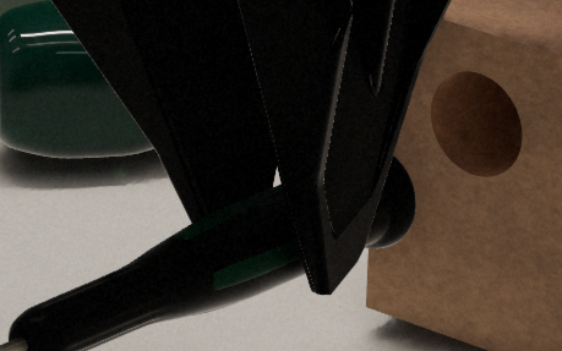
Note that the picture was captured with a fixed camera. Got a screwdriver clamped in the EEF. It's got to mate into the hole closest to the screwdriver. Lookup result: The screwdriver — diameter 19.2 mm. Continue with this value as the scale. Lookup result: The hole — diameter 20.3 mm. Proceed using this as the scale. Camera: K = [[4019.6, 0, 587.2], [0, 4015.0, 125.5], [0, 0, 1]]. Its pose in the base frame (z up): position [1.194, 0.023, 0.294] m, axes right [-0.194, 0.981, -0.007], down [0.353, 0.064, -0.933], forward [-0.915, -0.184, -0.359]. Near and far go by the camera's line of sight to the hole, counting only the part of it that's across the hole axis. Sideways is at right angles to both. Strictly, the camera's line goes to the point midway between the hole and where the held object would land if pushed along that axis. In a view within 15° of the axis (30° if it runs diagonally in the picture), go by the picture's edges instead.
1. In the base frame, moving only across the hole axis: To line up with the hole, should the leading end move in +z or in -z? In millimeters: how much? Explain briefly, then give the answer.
Move down in the image ≈ -2.5 mm, along [0.21, 0.52, -0.83]
Move away from the camera ≈ -5.0 mm, along [-0.31, -0.77, -0.56]
z: -2.5 × -0.83 + -5.0 × -0.56 = 4.9 mm
Final answer: 4.9 mm +z

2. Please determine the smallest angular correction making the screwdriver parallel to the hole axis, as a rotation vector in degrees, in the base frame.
[2, 4, -1]

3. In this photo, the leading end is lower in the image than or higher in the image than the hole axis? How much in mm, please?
2.5 mm lower

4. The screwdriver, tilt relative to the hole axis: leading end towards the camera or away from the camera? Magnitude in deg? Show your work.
If it were straight, the screwdriver would be seen about 42° from end-on
It's seen about 39° from end-on
Its rear end leans 42 - 39 = 3° towards the camera, so its leading end points away from the camera
Final answer: 3° away

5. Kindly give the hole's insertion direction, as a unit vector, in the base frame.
[-0.93, 0.37, 0.00]

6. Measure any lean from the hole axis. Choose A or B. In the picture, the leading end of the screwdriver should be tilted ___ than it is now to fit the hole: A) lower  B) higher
B

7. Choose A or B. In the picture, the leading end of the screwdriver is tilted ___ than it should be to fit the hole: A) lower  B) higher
A

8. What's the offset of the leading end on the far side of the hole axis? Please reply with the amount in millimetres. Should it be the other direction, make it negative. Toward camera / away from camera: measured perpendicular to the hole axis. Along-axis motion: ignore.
5.0

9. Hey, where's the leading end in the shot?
[377, 193]

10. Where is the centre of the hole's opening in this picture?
[476, 124]

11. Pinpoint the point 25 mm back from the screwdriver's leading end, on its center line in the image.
[294, 228]

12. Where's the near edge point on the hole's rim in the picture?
[513, 104]

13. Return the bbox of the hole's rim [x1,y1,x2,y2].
[430, 71, 522, 176]

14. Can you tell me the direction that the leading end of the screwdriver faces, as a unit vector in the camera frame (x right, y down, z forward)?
[0.53, -0.23, 0.81]

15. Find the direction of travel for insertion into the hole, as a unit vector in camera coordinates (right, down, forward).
[0.55, -0.30, 0.78]

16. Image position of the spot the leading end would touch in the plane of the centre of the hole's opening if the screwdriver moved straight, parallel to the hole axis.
[464, 146]

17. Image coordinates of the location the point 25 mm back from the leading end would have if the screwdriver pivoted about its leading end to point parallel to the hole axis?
[292, 238]

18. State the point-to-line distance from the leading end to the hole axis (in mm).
5.6
